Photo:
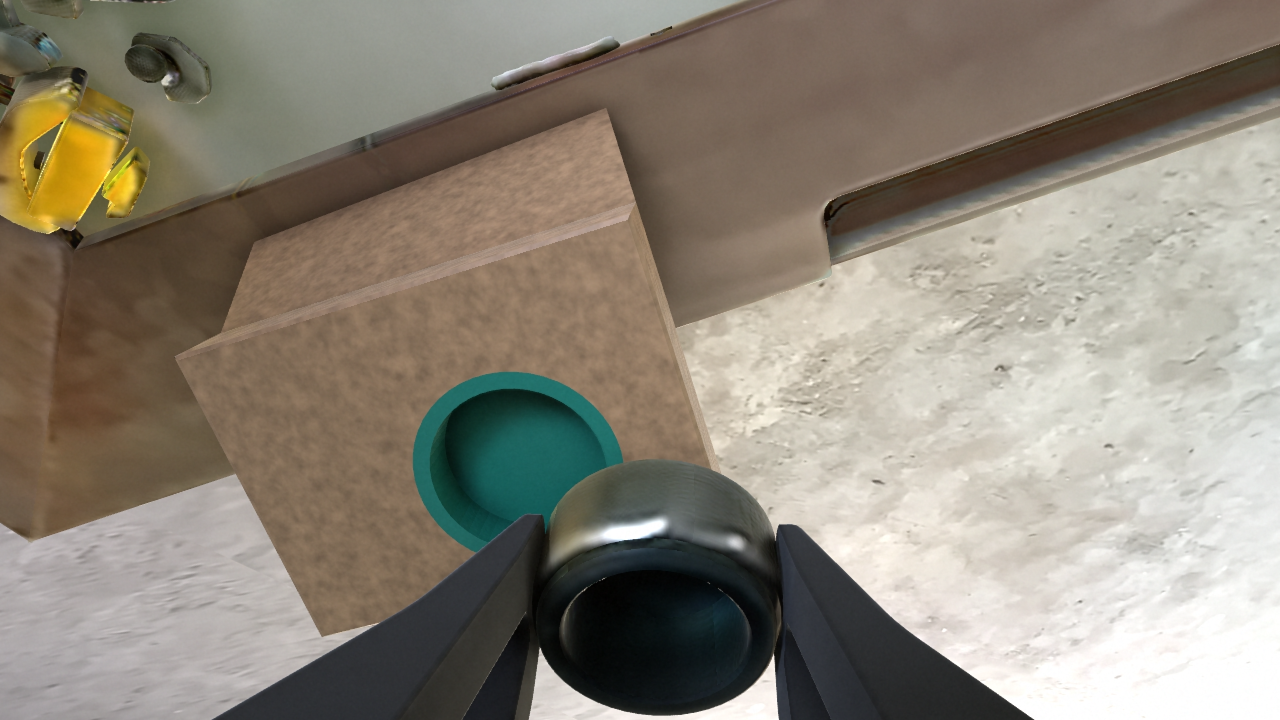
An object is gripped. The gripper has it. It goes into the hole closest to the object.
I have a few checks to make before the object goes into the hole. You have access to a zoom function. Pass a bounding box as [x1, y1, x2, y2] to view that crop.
[420, 10, 1130, 720]
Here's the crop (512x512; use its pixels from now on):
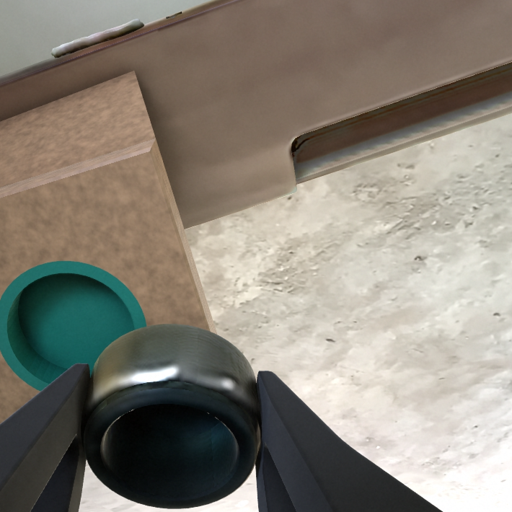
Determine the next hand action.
Swing the object's tail end 3 deg left and 10 deg towards the camera, pivoting on its leading end. Move the object 28 mm left and 15 mm away from the camera. Then guide it straight in.
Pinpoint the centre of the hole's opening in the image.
(70, 333)
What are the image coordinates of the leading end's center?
(173, 387)
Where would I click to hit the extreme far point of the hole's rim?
(58, 387)
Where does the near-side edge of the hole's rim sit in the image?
(84, 275)
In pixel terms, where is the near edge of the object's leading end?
(196, 323)
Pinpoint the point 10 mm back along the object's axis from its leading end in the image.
(171, 423)
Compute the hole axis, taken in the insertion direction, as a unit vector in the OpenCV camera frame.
[0.06, -0.32, 0.94]
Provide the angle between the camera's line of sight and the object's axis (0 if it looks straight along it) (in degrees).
43
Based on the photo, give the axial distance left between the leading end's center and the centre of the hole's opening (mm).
39
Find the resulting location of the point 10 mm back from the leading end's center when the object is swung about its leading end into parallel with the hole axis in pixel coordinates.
(171, 415)
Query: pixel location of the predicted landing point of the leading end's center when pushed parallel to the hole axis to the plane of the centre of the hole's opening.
(177, 311)
